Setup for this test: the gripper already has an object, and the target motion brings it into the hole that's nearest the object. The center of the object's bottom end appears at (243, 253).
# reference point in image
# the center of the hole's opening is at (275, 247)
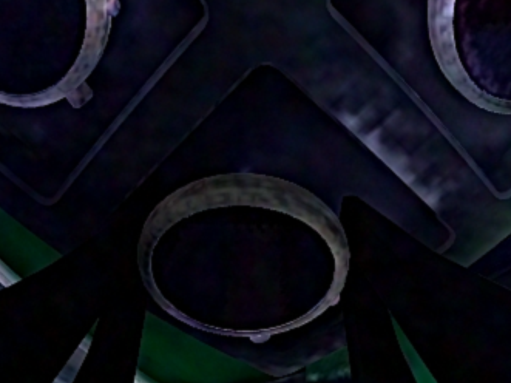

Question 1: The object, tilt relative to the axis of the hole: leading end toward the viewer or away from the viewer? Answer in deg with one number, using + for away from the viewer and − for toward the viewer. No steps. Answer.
1
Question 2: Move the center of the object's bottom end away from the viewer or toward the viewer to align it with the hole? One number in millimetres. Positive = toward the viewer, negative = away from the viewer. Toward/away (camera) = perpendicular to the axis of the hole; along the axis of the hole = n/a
0
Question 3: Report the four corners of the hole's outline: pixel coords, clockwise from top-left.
(265, 54), (459, 238), (279, 354), (86, 237)
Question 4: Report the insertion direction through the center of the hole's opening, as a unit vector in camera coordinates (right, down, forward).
[0.06, -0.38, 0.92]
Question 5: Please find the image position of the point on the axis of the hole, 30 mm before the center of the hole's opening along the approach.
(276, 359)
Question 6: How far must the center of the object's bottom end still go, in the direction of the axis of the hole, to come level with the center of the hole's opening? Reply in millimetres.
2 mm
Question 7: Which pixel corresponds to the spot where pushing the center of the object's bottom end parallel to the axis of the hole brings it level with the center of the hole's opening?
(243, 246)
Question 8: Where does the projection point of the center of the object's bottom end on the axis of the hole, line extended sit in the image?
(275, 253)
